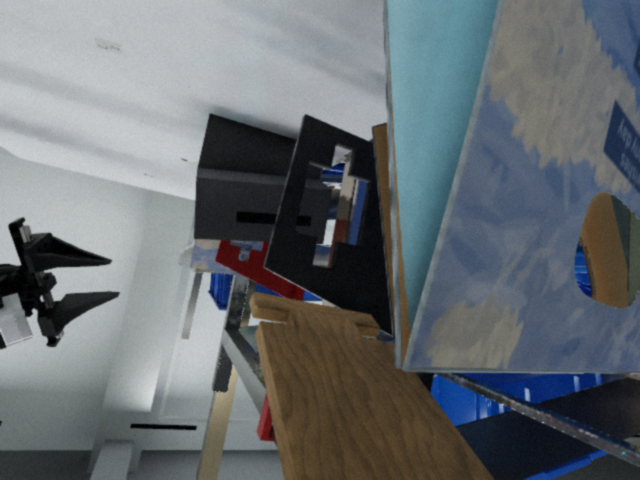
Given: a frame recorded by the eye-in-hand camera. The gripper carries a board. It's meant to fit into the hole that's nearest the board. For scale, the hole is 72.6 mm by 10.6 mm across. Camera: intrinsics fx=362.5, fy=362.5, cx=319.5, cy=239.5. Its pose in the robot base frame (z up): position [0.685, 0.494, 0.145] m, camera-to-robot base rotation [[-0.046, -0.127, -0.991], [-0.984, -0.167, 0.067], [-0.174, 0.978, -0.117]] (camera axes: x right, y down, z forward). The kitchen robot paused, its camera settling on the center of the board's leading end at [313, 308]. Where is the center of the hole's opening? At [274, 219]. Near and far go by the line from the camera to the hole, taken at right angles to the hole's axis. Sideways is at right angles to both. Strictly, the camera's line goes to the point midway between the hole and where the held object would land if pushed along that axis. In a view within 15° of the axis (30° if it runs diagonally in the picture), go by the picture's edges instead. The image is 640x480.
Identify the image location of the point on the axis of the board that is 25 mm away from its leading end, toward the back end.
[328, 337]
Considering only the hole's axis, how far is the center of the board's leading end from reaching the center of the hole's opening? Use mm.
Unclear at this size: roughly 158 to 195 mm. A closer look would help.
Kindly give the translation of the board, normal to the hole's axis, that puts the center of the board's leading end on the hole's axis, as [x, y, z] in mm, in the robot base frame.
[-5.5, -7.5, 3.8]
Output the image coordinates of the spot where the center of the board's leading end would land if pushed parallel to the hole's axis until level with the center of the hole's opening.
[267, 212]
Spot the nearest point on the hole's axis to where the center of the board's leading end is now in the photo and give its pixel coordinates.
[326, 317]
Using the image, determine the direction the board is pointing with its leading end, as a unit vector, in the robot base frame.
[-0.82, 0.40, -0.41]
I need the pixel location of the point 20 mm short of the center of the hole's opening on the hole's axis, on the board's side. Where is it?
[278, 226]
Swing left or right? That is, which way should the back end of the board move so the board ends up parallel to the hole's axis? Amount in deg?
0.2° left
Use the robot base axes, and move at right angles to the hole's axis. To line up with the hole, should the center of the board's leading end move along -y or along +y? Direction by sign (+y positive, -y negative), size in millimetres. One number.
-7
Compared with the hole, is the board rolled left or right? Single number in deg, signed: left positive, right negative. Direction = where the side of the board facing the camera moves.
-12.5
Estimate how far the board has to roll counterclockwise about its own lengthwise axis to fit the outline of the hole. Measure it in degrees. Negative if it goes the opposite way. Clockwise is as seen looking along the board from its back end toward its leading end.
+12.5
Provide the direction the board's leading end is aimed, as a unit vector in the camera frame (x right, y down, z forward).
[-0.28, -0.36, 0.89]
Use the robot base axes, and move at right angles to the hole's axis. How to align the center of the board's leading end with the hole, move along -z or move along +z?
+z
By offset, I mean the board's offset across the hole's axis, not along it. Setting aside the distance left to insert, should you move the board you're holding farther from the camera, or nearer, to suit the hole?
Farther
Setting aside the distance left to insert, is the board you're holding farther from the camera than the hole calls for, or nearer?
Nearer
